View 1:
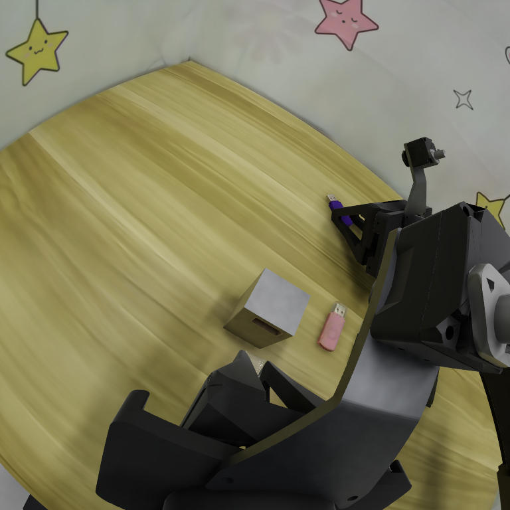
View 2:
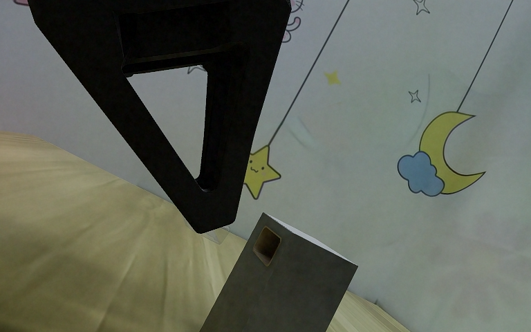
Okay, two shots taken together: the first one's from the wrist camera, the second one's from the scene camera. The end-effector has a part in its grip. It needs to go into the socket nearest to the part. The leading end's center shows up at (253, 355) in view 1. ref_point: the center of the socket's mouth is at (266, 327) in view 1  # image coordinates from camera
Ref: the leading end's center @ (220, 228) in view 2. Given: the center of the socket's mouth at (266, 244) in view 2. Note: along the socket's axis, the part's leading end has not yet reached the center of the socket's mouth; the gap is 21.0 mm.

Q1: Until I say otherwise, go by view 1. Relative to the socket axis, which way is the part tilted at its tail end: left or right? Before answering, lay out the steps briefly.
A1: Leading end at (253, 355)
10 mm back along its center line: (248, 369)
If it were straight, that would be at (246, 369)
The difference has a component of 2.1 px right
At about 1.59 px/mm, that's 2.1 / 1.59 = 1.3 mm
Its tail end leans asin(1.3 / 10) = 7° that way, so its leading end points left
=> right
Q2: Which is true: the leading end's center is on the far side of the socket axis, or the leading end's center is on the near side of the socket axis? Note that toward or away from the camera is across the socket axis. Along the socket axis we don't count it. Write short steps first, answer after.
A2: View 1: leading end at (253, 355), socket at (266, 327)
View 2: leading end at (220, 228), socket at (266, 244)
Let g be the gap along the axis, d the offset away from view 1's camera, and s the offset to the right in view 1
s ≈ 0.7 mm
In view 1 it looks 20.4 mm out along the axis: 0.94 g + 0.35 d = 20.4
In view 2 it looks 1.9 mm across the axis (down is positive): 1.0 d - 0.09 s = 1.9
Solving: g = 21.0 mm, d = 2.0 mm
=> far side
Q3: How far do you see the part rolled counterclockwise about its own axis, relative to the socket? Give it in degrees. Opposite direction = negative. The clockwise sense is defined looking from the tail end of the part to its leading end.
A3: -8
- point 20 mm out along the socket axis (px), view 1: (253, 353)
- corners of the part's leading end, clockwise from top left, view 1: (239, 351), (244, 349), (267, 359), (261, 360)
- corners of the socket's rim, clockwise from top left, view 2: (265, 226), (281, 239), (267, 266), (252, 249)
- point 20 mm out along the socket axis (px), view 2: (224, 224)
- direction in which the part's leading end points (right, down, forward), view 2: [0.75, 0.51, 0.42]
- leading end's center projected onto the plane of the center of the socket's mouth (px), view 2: (265, 249)
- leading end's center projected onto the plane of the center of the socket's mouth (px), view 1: (267, 328)
